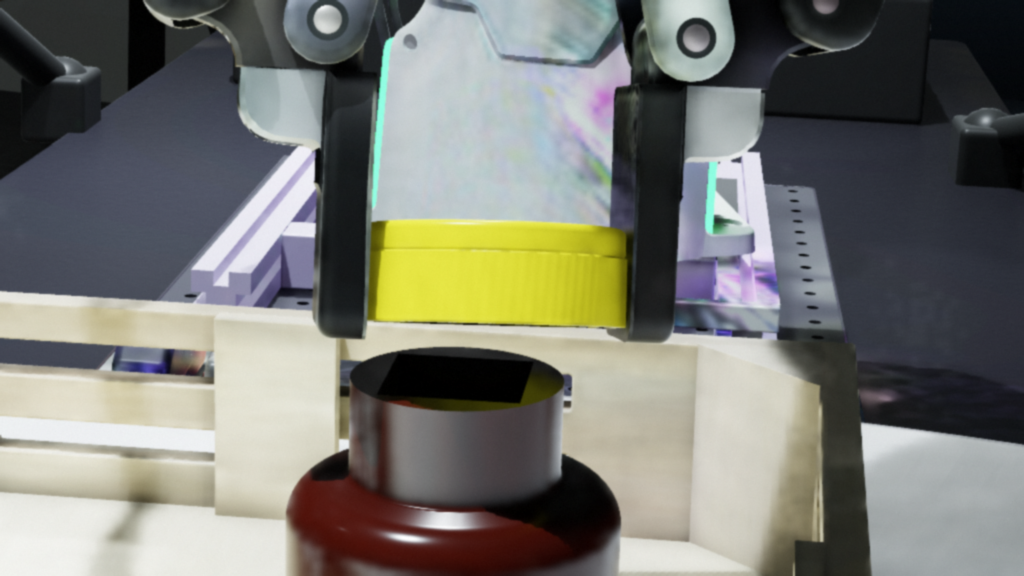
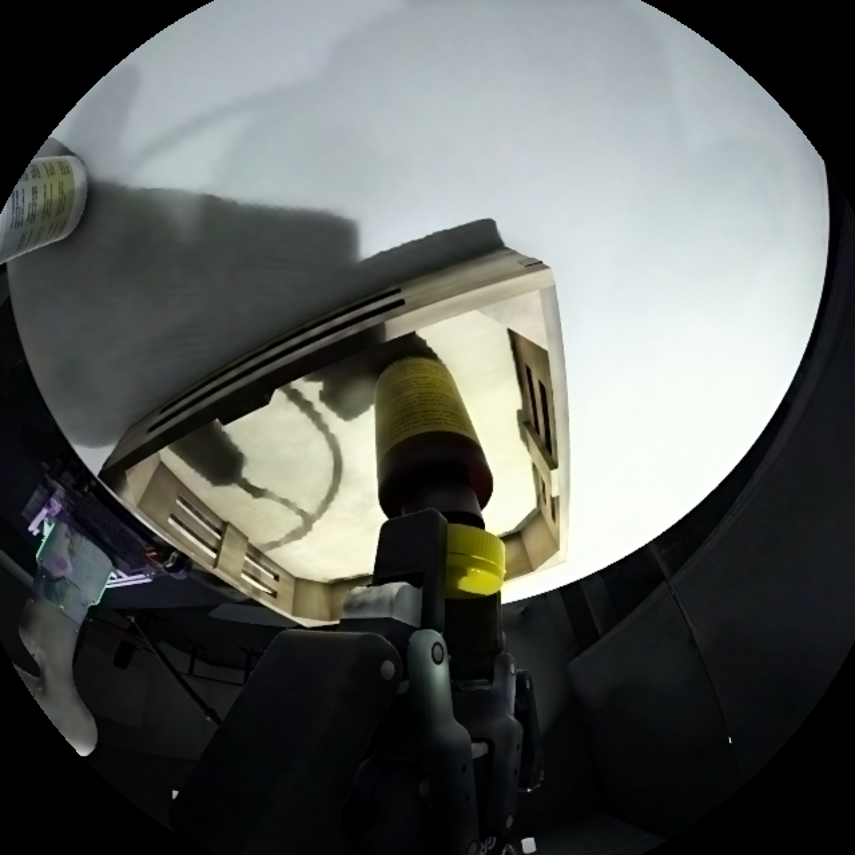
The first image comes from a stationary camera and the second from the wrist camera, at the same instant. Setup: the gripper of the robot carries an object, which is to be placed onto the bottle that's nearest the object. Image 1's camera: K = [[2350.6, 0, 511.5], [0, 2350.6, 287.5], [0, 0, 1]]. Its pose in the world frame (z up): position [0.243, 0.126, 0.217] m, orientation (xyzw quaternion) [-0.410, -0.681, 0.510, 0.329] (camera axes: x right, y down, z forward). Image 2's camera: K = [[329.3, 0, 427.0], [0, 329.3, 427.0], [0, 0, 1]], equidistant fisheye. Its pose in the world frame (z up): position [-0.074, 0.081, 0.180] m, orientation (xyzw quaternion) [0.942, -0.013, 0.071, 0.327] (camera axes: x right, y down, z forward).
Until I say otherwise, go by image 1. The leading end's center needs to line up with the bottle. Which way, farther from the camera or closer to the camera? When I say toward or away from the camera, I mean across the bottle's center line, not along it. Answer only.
farther
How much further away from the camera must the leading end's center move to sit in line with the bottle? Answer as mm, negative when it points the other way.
2
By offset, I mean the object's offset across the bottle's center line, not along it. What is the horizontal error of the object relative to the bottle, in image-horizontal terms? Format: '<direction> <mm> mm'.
right 5 mm
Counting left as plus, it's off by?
-5 mm
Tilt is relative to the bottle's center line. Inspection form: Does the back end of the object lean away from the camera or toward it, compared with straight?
The back end leans 16.7° away from the camera.
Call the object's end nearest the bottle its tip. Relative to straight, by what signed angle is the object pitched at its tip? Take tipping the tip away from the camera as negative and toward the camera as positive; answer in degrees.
+16.7°
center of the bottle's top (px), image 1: [457, 377]
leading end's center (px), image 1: [491, 324]
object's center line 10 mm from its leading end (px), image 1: [493, 256]
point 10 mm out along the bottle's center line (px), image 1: [458, 313]
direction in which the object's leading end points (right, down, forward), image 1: [-0.03, 1.00, -0.02]
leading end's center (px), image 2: [449, 548]
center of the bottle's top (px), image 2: [445, 535]
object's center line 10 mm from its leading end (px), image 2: [447, 573]
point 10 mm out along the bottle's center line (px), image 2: [450, 557]
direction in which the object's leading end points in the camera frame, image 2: [0.12, -0.71, 0.69]
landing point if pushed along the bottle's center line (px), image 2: [445, 528]
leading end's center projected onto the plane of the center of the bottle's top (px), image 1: [490, 382]
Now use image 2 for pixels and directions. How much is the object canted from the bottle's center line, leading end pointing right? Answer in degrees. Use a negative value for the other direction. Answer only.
16.0
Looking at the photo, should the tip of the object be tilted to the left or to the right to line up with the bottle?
To the left.
